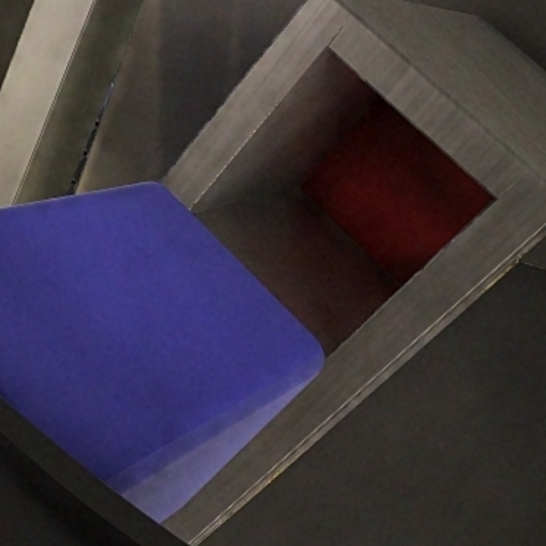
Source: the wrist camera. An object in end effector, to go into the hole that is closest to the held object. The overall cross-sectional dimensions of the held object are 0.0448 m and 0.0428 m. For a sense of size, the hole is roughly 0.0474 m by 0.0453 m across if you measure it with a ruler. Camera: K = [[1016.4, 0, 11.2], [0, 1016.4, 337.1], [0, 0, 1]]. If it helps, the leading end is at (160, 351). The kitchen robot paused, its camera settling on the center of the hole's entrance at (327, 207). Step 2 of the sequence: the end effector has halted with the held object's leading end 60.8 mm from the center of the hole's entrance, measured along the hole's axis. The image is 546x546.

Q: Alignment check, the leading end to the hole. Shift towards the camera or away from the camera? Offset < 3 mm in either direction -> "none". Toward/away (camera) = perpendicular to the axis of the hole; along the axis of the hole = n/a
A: towards
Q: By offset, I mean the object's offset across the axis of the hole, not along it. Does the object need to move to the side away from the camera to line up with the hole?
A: No
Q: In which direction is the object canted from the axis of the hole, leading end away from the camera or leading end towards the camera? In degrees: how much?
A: 3 degrees towards
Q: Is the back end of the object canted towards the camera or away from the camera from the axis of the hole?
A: away
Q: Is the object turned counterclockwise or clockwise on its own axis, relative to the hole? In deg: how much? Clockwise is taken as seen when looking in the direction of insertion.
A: 1 degree counterclockwise
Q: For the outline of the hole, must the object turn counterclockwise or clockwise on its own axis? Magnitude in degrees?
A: 1 degree clockwise
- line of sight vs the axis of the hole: 19 degrees
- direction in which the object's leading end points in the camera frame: [0.61, -0.21, 0.76]
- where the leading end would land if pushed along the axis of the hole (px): (286, 291)
